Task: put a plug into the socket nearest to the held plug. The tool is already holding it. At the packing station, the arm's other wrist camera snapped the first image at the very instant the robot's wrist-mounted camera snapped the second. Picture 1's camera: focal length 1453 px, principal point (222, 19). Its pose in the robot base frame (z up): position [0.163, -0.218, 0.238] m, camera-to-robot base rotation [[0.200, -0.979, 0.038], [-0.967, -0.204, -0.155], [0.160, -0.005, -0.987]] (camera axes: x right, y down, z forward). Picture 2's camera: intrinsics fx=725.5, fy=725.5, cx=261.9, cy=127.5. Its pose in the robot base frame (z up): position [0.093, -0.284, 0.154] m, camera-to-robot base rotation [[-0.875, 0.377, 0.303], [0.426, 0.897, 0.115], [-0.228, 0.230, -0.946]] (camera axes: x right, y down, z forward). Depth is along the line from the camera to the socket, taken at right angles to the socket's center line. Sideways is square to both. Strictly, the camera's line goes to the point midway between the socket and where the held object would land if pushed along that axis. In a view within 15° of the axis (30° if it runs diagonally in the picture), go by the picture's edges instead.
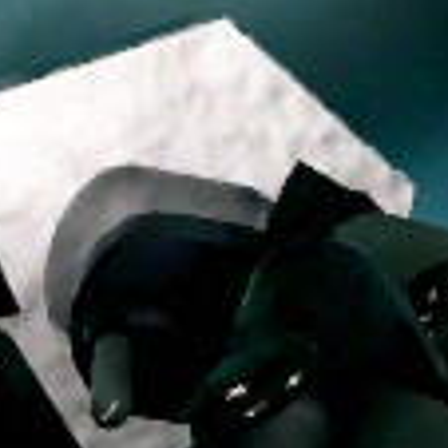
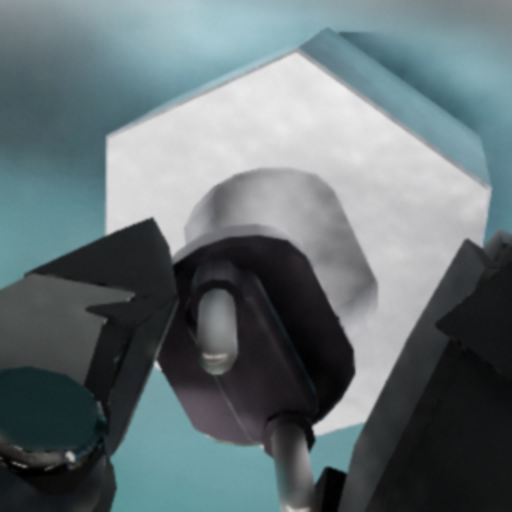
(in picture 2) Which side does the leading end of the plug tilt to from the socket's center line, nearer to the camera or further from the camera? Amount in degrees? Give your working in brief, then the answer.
Leading end at (248, 324)
20 mm back along its center line: (255, 399)
If it were straight, that would be at (204, 411)
The difference has a component of 29.8 px nearer to the camera
At about 7.59 px/mm, that's 29.8 / 7.59 = 3.9 mm
Its rear end leans asin(3.9 / 20) = 11° that way, so its leading end points further from the camera
Final answer: further, 11°

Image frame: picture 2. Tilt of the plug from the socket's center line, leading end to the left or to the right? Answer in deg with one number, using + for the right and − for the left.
-13
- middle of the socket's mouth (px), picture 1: (171, 277)
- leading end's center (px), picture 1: (193, 307)
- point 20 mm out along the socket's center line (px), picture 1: (192, 306)
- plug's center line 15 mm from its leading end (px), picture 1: (198, 370)
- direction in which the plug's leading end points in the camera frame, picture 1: [-0.05, -0.27, 0.96]
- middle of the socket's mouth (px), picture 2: (279, 265)
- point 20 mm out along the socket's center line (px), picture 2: (249, 325)
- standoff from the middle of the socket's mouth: 20.0 mm
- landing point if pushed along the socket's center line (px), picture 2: (279, 264)
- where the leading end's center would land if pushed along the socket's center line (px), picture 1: (172, 278)

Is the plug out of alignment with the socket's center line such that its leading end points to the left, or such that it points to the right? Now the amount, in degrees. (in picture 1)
right, 6°

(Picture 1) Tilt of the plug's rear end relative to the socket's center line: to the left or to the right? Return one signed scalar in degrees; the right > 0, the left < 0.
-6
